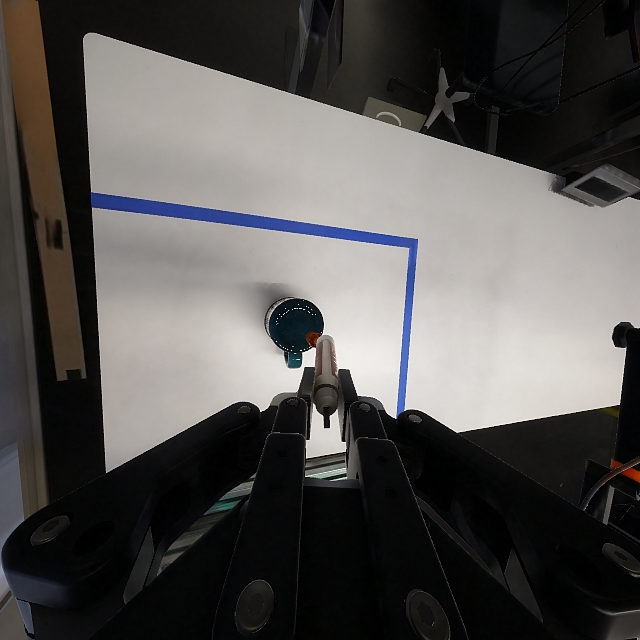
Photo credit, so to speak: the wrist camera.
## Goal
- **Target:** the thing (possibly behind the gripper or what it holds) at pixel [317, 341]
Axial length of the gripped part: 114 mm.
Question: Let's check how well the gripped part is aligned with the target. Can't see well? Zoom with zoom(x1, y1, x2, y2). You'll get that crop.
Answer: zoom(290, 290, 390, 390)
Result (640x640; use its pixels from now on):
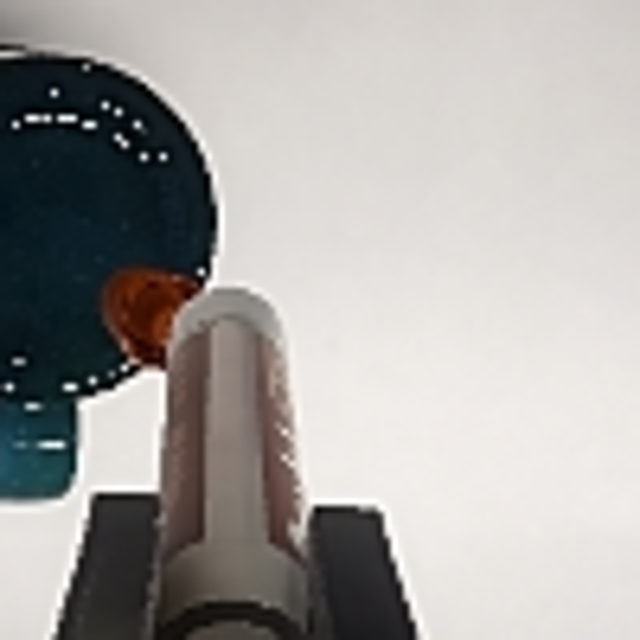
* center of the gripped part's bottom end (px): (228, 340)
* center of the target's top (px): (173, 328)
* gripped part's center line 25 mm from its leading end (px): (228, 401)
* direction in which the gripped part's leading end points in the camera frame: [0.02, -0.22, 0.97]

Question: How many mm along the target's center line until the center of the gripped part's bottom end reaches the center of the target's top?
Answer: Can't tell exactly at this size: roughly 22 to 48 mm. A closer look would settle it.
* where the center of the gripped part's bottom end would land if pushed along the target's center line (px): (165, 301)

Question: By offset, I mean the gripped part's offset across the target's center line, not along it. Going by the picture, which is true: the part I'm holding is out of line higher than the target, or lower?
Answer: higher

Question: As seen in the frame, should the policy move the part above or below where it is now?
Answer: Below

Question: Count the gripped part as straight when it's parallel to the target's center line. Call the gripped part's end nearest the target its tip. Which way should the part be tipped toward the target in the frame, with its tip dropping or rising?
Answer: dropping

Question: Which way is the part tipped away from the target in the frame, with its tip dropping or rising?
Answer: rising

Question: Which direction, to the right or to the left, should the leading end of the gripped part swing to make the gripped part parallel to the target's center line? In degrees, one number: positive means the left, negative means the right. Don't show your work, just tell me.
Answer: 17

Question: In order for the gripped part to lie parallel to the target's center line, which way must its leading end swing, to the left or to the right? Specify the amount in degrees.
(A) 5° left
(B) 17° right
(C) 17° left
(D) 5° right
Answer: C
